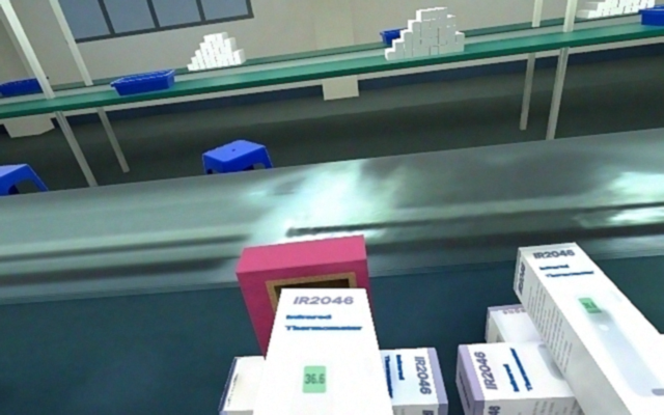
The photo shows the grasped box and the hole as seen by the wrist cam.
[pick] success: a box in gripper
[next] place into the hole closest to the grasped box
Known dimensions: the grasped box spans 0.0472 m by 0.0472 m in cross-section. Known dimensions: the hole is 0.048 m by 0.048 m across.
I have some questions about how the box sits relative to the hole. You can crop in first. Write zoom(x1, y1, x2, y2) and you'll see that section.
zoom(140, 130, 410, 400)
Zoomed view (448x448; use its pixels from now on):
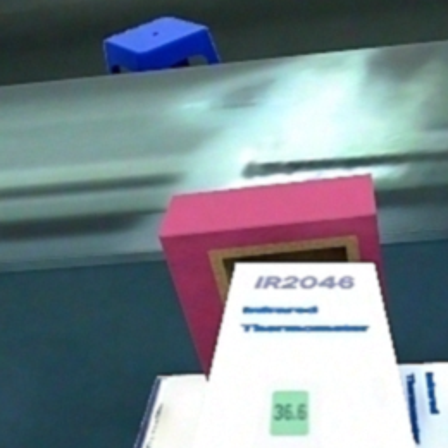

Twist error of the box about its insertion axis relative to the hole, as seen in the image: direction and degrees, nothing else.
clockwise 8°

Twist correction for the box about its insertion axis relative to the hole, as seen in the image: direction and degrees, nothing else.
counterclockwise 8°

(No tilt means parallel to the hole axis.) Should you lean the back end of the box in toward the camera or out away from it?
away

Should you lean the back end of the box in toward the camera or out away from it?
away

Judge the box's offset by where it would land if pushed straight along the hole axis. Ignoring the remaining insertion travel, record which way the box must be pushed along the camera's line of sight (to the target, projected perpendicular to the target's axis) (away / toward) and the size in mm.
Away, 13.9 mm

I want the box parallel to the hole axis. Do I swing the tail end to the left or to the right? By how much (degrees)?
Left, 1 degree

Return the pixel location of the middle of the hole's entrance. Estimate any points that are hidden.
(293, 298)

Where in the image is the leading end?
(304, 322)

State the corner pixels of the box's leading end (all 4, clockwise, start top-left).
(236, 261), (373, 261), (369, 378), (239, 379)

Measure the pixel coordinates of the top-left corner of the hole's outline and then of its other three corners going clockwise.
(221, 258), (345, 245), (359, 334), (245, 345)

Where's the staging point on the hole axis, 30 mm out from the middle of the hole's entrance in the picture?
(289, 359)

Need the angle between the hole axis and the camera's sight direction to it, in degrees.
45 degrees

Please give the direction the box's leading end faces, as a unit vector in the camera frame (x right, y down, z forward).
[-0.02, -0.26, 0.96]

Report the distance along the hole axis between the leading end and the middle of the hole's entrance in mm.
25.4 mm

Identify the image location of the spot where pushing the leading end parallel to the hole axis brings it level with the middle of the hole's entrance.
(306, 272)
